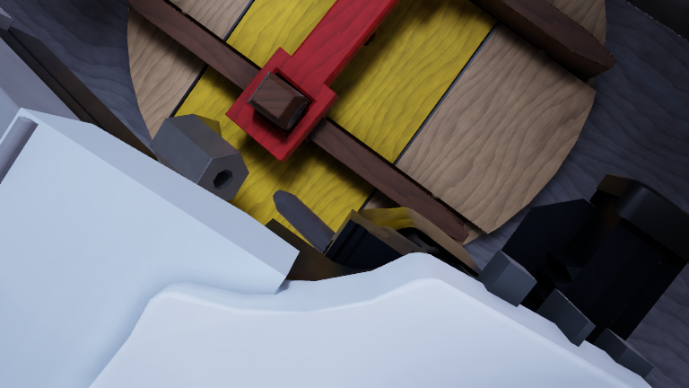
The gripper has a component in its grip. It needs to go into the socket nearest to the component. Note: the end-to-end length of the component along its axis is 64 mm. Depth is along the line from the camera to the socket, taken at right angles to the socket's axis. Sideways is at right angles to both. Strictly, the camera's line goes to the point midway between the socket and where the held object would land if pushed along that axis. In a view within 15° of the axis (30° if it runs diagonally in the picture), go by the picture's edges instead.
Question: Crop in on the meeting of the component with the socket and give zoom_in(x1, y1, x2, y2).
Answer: zoom_in(210, 50, 420, 260)
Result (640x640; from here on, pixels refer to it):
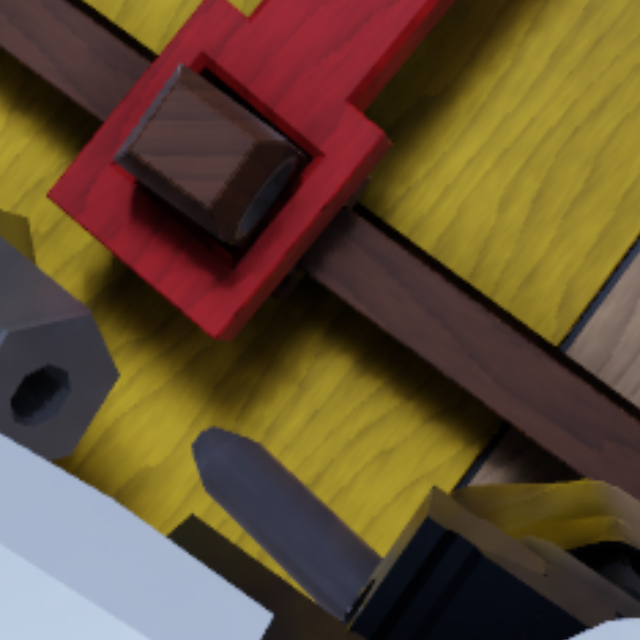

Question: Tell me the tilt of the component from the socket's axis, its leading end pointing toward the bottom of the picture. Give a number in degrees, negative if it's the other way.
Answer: -3

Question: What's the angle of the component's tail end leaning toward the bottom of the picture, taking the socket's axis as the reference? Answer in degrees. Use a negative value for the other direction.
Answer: +3

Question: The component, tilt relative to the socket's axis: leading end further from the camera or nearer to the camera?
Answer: further

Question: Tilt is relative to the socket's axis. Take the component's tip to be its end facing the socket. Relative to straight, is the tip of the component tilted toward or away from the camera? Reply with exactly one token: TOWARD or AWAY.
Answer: AWAY
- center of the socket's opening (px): (40, 396)
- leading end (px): (206, 442)
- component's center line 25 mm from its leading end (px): (344, 574)
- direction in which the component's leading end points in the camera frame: [-0.60, -0.52, 0.61]
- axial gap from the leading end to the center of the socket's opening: 24.9 mm
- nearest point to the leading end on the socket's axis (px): (172, 512)
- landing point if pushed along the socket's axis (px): (71, 329)
